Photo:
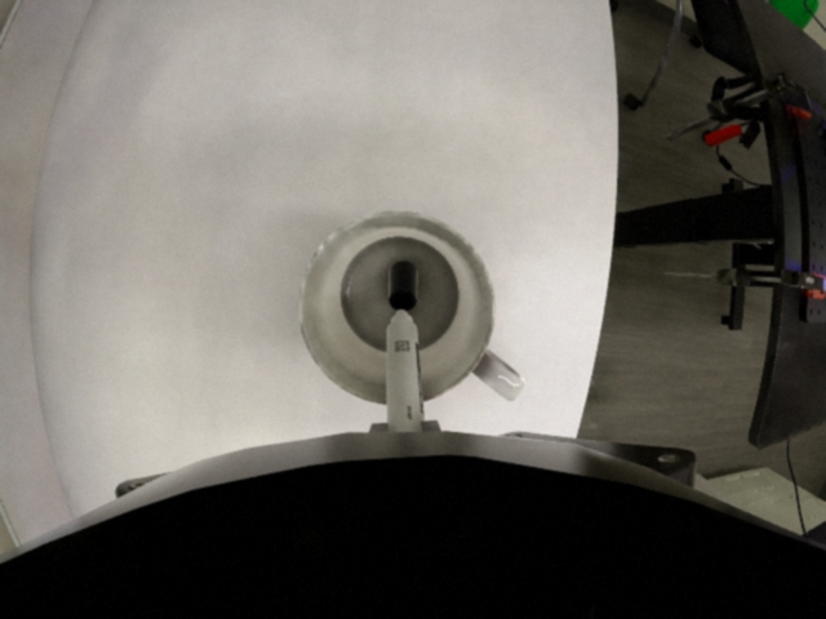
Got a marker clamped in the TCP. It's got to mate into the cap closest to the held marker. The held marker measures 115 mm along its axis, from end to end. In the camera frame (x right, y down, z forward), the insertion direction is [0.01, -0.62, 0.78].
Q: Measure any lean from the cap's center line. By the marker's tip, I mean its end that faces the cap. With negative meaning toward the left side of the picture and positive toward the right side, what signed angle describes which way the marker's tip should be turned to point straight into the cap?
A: +3.2°
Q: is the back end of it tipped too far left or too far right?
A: right
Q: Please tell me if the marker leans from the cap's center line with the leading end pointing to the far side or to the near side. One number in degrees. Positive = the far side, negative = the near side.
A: -1.3
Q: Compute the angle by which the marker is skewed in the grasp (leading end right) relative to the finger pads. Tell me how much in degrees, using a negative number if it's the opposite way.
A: +0.8
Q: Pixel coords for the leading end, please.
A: (402, 307)
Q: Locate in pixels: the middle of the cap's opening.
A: (402, 301)
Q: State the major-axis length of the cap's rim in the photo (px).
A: 22 px
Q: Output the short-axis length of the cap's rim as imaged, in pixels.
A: 17 px
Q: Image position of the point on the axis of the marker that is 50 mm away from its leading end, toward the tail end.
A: (404, 372)
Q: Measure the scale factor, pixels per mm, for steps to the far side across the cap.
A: 1.3
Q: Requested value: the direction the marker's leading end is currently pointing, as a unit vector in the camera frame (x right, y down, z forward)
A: [-0.05, -0.64, 0.77]
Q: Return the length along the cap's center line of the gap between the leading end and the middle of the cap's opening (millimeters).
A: 6.4 mm
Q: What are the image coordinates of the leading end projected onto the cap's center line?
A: (402, 307)
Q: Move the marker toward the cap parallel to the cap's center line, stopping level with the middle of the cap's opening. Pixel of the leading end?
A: (402, 300)
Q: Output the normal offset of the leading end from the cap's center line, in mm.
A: 0.3 mm
